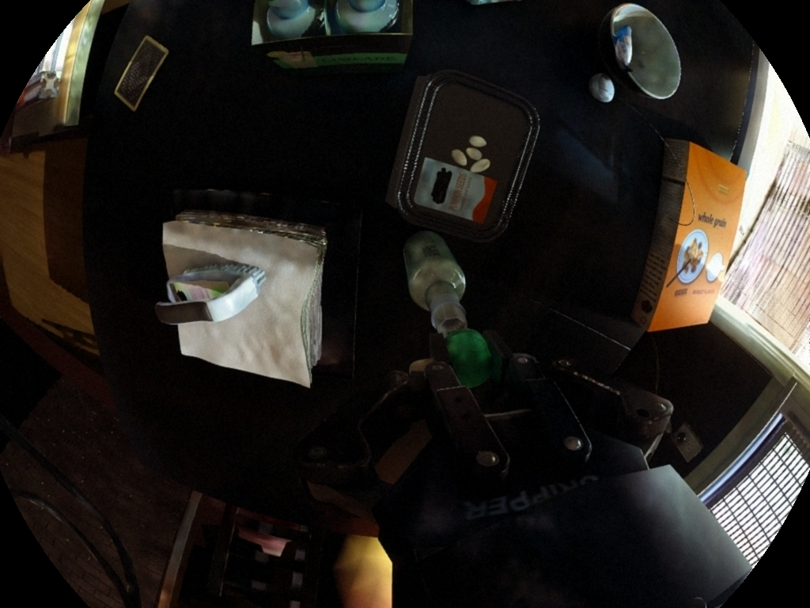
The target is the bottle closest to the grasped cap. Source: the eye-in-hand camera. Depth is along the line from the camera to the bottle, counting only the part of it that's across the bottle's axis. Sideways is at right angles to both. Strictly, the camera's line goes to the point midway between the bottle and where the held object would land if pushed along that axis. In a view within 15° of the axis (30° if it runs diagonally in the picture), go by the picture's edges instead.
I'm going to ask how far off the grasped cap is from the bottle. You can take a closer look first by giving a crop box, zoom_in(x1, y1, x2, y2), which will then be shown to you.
zoom_in(410, 250, 530, 370)
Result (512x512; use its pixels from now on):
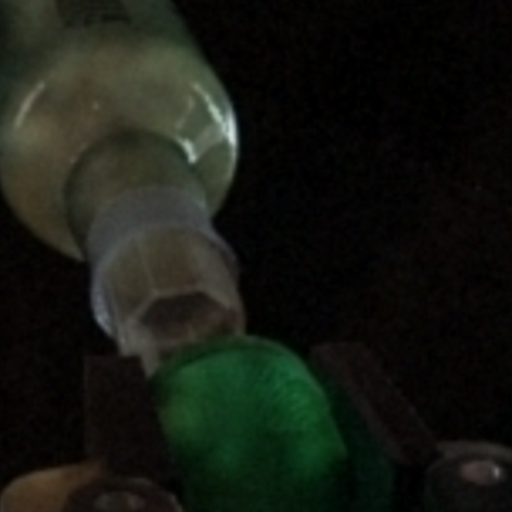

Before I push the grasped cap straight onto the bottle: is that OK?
Not yet. Tilt the grasped cap's tail end 3° away from the camera, pivoting on its leading end. Shift the grasped cap 2.2 mm left and 5.9 mm away from the camera. Then guide it straight on.

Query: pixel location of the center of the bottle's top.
[183, 340]

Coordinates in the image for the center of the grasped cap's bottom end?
[225, 416]

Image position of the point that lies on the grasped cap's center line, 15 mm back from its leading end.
[248, 485]

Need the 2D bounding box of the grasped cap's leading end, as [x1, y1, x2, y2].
[132, 334, 317, 492]

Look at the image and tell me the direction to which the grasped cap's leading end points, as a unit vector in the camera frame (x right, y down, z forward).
[-0.02, -0.44, 0.90]

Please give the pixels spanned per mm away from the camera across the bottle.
5.4

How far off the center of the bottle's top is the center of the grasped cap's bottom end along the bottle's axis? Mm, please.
27.3 mm

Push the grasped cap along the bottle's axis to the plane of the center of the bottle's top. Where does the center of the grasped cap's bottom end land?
[186, 305]

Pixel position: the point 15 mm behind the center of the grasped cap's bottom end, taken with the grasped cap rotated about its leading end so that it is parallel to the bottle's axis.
[251, 490]

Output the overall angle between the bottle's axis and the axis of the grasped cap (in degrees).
3
